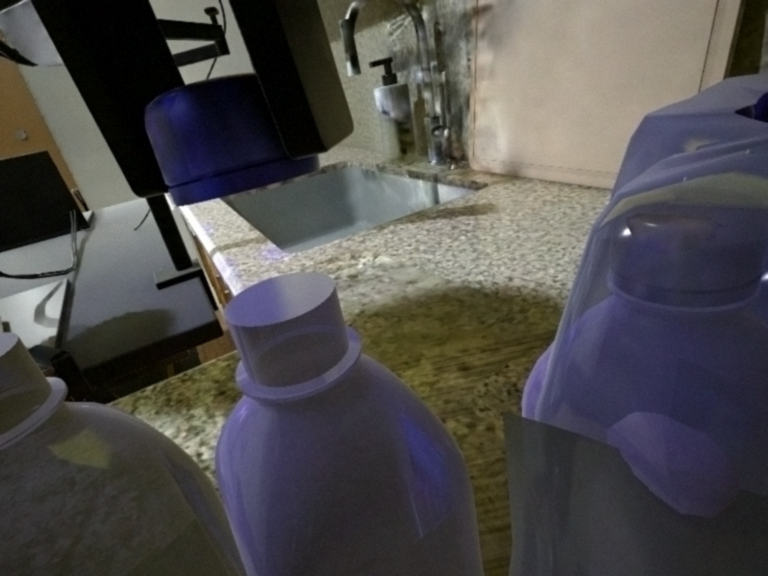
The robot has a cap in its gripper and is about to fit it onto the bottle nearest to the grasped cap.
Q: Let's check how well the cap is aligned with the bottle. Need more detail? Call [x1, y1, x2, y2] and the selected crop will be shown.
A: [20, 60, 370, 410]
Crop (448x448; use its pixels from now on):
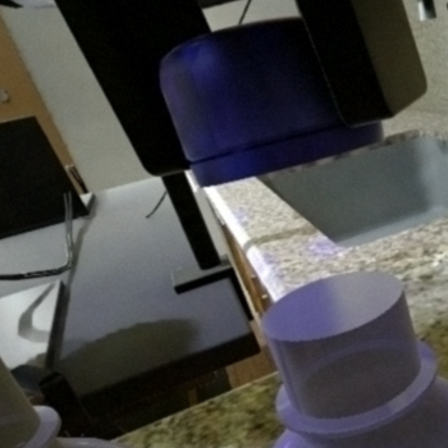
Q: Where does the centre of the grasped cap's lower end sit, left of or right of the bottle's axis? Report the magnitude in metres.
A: right, 0.001 m
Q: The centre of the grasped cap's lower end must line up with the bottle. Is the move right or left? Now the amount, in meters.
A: left, 0.001 m
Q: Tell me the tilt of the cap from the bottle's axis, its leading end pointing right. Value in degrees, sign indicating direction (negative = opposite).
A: 1
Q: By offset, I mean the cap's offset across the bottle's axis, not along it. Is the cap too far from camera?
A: Yes
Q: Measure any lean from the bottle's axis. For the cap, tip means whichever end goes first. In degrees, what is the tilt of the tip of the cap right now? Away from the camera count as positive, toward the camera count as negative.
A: -8°
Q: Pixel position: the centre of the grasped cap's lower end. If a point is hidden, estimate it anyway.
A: (295, 162)
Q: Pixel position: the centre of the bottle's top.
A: (332, 301)
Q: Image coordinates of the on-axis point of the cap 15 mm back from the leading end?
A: (263, 66)
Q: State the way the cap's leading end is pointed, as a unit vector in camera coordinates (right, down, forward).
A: [0.23, 0.92, 0.32]
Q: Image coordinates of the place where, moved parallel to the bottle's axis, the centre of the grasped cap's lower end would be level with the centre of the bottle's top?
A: (337, 295)
